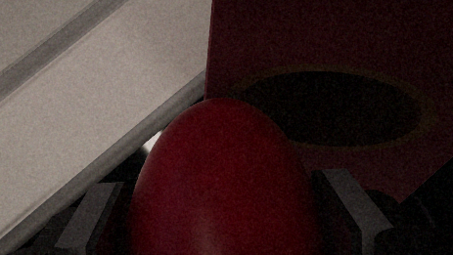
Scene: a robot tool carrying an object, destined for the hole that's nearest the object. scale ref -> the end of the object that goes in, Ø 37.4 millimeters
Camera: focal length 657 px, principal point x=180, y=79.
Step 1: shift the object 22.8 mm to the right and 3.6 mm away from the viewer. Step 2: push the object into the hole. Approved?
No. Tilt the object's tail end 9° to the left, pivoting on its leading end. Then make that move, and guide it straight in.
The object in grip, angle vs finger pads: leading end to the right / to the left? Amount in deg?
3° right
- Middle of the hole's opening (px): x=327, y=113
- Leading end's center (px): x=221, y=102
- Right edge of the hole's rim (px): x=419, y=123
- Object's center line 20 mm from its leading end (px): x=222, y=192
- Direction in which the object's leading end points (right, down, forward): [0.02, -0.89, 0.46]
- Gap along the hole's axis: 2.0 mm
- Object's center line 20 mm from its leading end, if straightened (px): x=208, y=191
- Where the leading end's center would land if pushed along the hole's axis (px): x=222, y=94
